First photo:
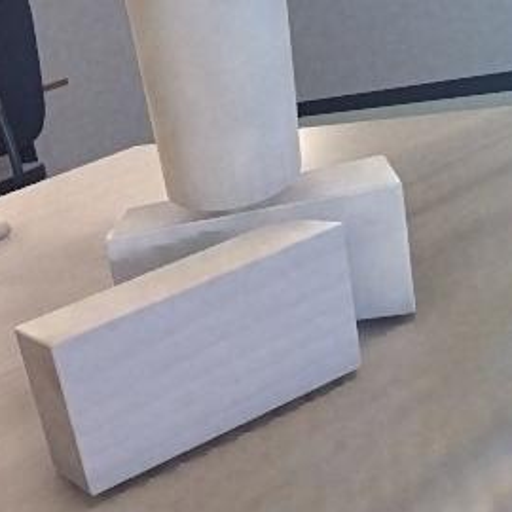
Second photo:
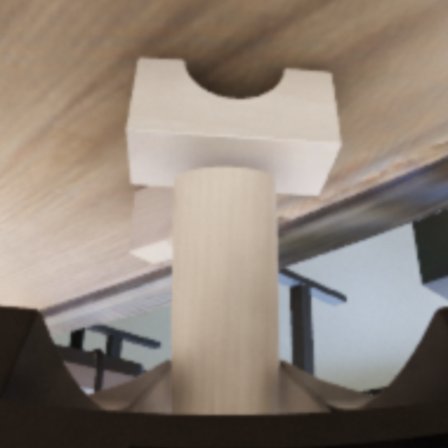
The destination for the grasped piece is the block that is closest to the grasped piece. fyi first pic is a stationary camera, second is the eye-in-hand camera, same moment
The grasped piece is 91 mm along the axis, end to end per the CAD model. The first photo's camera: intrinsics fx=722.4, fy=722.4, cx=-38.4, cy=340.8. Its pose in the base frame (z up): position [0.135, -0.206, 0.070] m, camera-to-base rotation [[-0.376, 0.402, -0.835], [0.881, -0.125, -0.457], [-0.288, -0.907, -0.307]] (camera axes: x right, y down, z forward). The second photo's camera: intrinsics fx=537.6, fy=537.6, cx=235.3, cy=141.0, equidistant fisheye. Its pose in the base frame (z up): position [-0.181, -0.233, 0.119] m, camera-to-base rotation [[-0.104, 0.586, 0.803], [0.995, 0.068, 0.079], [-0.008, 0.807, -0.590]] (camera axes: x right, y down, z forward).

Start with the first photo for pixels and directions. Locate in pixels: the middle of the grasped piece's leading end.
[231, 176]
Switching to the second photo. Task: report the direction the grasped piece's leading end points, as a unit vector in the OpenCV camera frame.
[0.00, -0.94, 0.34]
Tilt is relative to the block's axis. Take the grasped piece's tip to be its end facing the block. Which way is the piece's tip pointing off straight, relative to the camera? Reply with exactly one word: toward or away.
toward
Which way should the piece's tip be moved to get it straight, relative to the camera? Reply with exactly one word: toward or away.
away
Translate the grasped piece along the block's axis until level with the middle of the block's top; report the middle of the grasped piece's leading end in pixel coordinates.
[225, 166]
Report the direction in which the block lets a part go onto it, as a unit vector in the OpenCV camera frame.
[0.01, -0.81, 0.59]
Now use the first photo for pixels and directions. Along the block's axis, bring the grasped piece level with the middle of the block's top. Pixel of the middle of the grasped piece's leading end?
[235, 198]
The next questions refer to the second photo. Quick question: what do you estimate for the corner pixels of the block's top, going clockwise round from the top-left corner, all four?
[124, 129], [343, 145], [319, 197], [130, 185]
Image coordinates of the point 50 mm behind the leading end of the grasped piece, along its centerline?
[224, 353]
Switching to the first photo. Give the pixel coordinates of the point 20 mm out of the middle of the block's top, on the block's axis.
[227, 111]
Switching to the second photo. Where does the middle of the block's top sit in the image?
[230, 166]
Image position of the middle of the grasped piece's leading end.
[225, 181]
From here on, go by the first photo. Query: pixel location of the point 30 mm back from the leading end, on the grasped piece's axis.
[211, 51]
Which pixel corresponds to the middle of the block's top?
[242, 196]
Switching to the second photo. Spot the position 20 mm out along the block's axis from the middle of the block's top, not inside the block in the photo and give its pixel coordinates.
[229, 226]
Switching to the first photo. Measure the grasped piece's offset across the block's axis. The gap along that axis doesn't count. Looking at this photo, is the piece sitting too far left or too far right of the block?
It's sitting too far left.
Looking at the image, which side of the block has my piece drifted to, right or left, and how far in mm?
Left, 1.6 mm
